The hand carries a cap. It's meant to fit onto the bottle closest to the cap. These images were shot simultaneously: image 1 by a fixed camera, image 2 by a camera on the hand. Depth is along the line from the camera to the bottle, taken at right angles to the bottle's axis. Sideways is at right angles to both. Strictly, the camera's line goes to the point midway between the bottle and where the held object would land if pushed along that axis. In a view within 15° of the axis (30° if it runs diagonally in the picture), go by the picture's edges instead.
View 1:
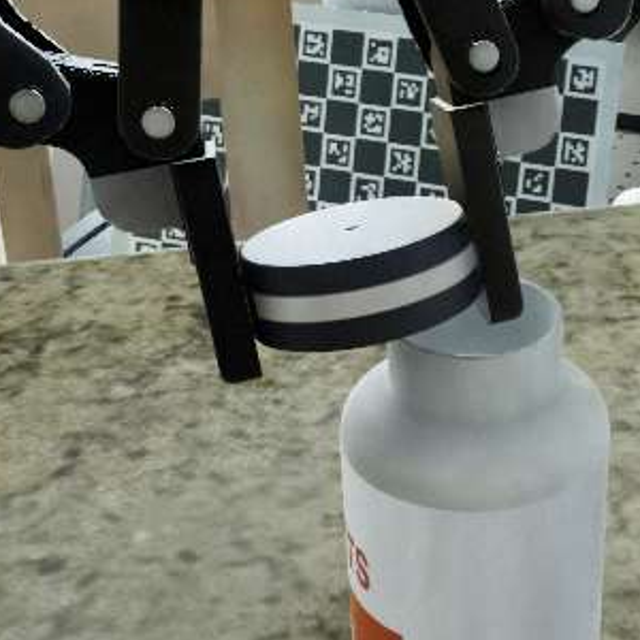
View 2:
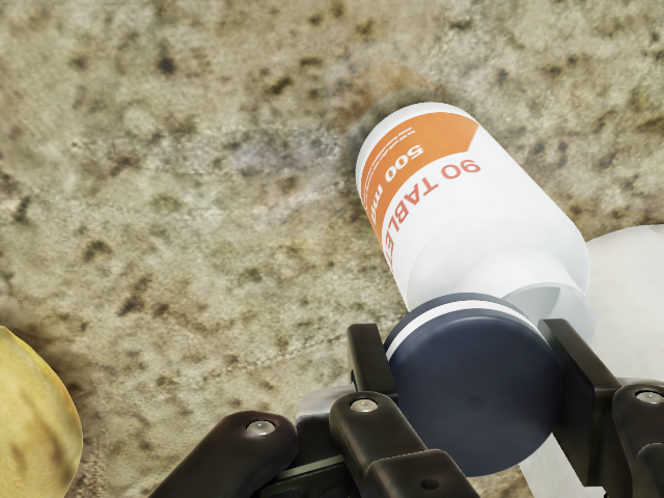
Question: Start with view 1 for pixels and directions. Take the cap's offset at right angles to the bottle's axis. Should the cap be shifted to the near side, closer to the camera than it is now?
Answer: No

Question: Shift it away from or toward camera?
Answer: Away

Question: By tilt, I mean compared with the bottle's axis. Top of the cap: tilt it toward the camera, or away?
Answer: Toward

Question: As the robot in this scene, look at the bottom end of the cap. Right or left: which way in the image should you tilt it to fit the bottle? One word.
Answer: left

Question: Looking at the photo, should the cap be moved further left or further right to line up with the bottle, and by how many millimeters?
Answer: Further right, 19 mm

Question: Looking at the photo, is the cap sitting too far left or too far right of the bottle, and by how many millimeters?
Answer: Too far left, 19 mm

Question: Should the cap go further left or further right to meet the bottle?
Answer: right
